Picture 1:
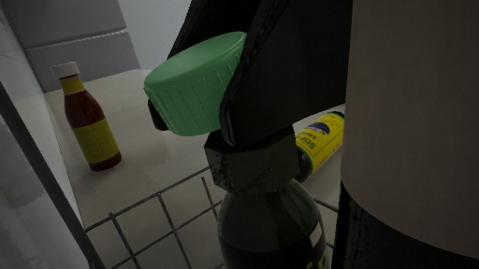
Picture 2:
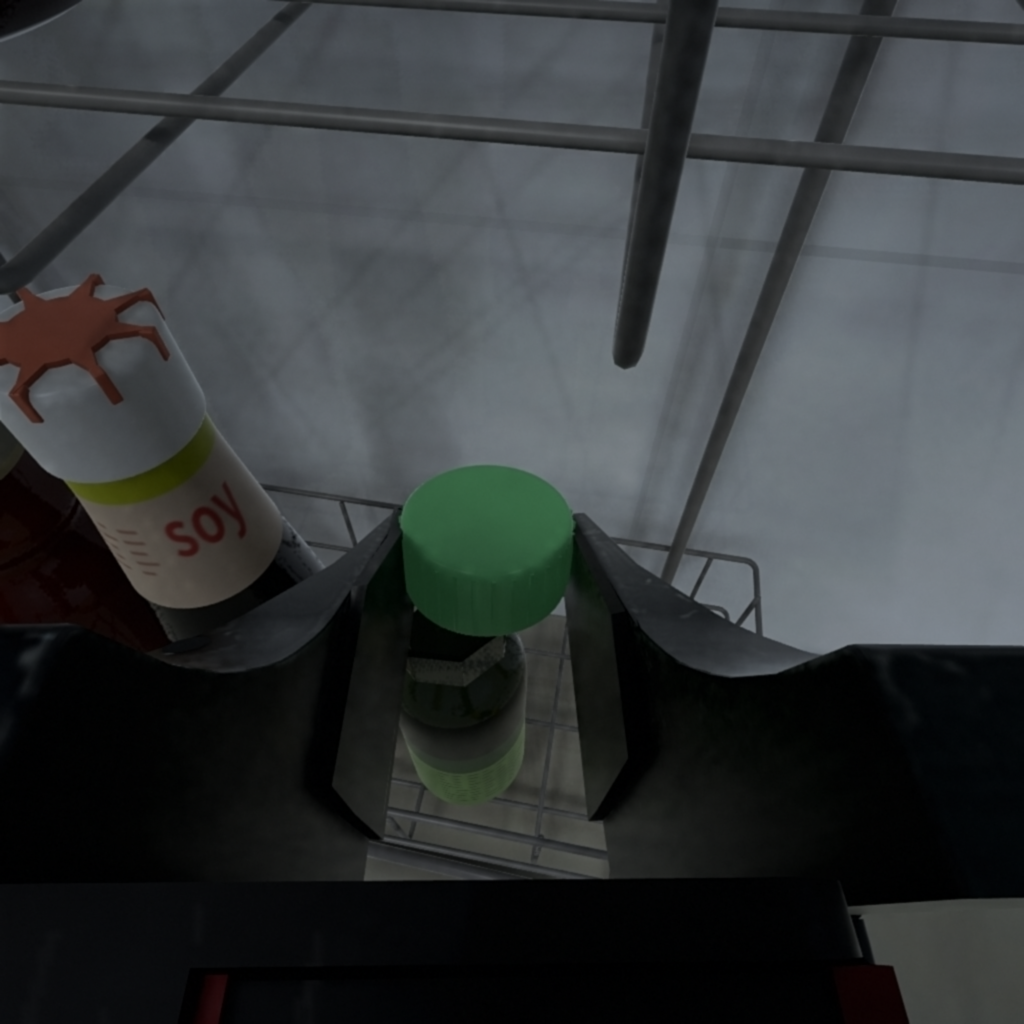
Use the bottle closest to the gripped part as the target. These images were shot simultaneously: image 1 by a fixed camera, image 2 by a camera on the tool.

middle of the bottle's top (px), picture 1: [248, 131]
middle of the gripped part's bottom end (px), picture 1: [218, 104]
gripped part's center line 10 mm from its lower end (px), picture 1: [205, 78]
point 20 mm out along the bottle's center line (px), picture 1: [235, 72]
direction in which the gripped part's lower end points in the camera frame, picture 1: [0.38, 0.79, 0.49]
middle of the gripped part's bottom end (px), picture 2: [486, 573]
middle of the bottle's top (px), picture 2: [446, 601]
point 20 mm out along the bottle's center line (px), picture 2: [438, 556]
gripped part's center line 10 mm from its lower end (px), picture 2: [487, 540]
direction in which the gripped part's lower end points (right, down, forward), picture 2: [-0.03, 0.77, 0.64]
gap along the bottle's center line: 0.0098 m
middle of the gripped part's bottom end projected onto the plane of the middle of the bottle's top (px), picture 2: [488, 594]
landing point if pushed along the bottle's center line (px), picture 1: [224, 130]

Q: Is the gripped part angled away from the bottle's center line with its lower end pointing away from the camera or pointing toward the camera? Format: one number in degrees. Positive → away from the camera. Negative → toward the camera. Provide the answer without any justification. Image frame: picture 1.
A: 7

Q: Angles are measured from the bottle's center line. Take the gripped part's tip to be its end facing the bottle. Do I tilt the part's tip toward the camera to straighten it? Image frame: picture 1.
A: Yes.

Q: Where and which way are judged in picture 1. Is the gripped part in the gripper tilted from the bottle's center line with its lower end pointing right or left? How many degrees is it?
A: 12° right

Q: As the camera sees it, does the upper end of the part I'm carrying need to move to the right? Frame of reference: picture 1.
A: Yes

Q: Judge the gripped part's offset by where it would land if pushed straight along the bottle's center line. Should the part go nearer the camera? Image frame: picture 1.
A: Yes

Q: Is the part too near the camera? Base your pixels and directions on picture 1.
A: No

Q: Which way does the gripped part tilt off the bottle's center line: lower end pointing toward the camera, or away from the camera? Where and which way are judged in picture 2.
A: toward

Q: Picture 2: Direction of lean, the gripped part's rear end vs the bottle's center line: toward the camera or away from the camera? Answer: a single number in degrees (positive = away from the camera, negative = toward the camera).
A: 13
